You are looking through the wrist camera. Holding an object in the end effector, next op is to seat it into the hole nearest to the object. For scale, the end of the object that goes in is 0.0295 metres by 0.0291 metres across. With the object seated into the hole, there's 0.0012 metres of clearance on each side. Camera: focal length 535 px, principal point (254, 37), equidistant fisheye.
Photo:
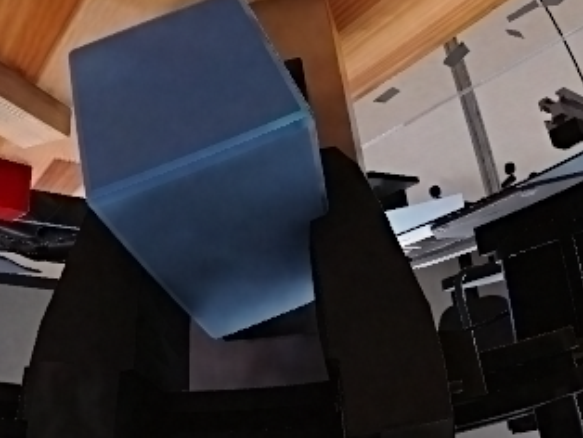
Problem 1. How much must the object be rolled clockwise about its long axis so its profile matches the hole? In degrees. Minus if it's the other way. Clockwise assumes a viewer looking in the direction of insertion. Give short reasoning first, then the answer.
Across its leading end, its midline runs from (193, 283) to (314, 234)
Matched to the hole, that would run from (191, 265) to (319, 252)
So it's rolled about 18° anticlockwise
=> 18
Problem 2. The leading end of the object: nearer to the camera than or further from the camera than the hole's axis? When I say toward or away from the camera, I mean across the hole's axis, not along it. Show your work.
Leading end at (254, 259), hole at (274, 277)
Gap along the axis ≈ 24.1 mm
Pushed straight in, it lands at (281, 272)
Its miss has a component of 3.6 px nearer to the camera
Scale that way ≈ 3.64 px/mm
Offset = 3.6 / 3.64 = 1.0 mm
=> nearer
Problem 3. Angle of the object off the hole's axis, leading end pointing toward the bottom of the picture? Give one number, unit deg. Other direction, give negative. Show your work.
Leading end at (254, 259)
50 mm back along its center line: (192, 130)
If it were straight, that would be at (150, 206)
The difference has a component of 87.8 px toward the top of the picture
At about 6.88 px/mm, that's 87.8 / 6.88 = 12.8 mm
Its tail end leans asin(12.8 / 50) = 15° that way, so its leading end points toward the bottom of the picture
=> 15
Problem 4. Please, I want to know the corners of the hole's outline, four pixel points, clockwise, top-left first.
(214, 228), (325, 210), (341, 327), (223, 341)
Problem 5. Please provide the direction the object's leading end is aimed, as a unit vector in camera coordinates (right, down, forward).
[0.18, 0.71, 0.68]
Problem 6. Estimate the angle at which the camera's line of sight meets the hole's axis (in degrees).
16
